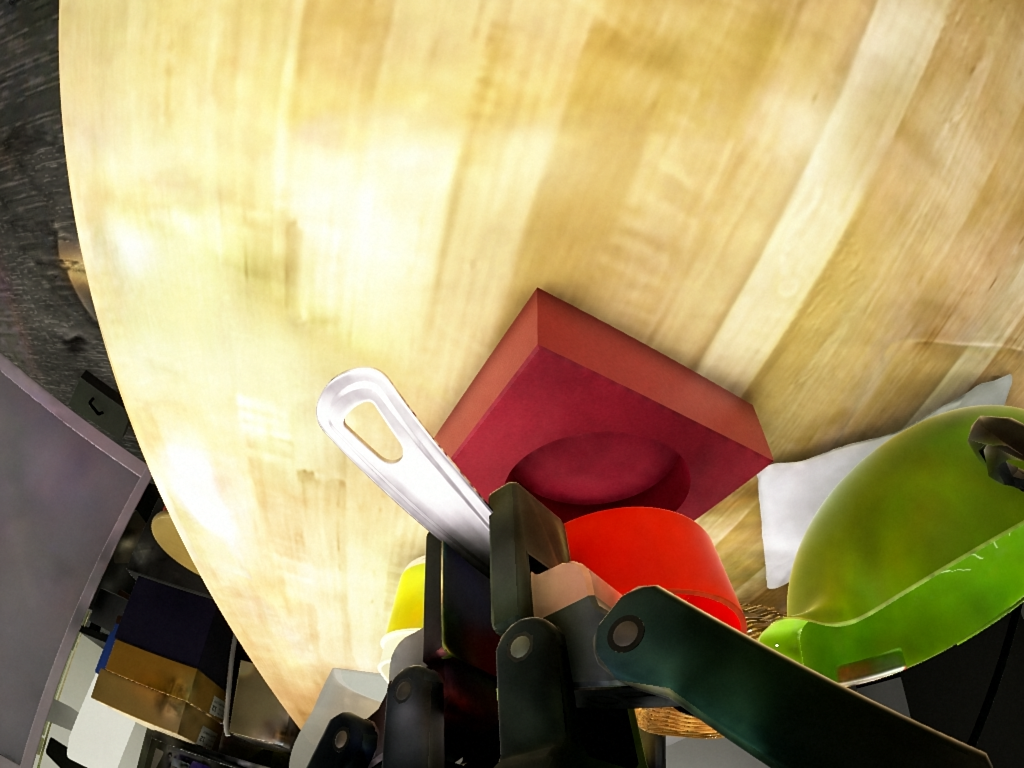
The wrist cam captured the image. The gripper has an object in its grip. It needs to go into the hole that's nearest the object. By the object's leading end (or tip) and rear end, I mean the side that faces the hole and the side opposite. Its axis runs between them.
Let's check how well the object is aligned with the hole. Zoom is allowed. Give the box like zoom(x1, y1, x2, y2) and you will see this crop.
zoom(310, 300, 730, 720)
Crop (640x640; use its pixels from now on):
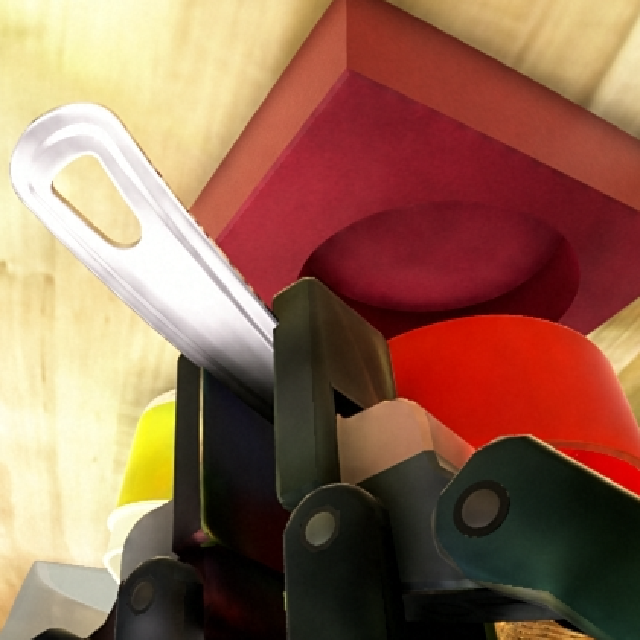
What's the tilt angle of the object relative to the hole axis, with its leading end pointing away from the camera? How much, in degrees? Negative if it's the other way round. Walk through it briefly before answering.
Leading end at (465, 421)
10 mm back along its center line: (471, 456)
If it were straight, that would be at (468, 460)
The difference has a component of 3.4 px towards the camera
At about 1.77 px/mm, that's 3.4 / 1.77 = 1.9 mm
Its rear end leans asin(1.9 / 10) = 11° that way, so its leading end points away from the camera
=> 11
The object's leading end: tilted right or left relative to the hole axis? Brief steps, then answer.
Leading end at (465, 421)
10 mm back along its center line: (471, 456)
If it were straight, that would be at (468, 460)
The difference has a component of 3.5 px right
At about 4.56 px/mm, that's 3.5 / 4.56 = 0.8 mm
Its rear end leans asin(0.8 / 10) = 5° that way, so its leading end points left
=> left
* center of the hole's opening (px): (438, 297)
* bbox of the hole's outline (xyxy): [294, 200, 580, 369]
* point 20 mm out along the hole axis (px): (444, 364)
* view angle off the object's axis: 53°
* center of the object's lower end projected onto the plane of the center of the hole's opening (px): (453, 293)
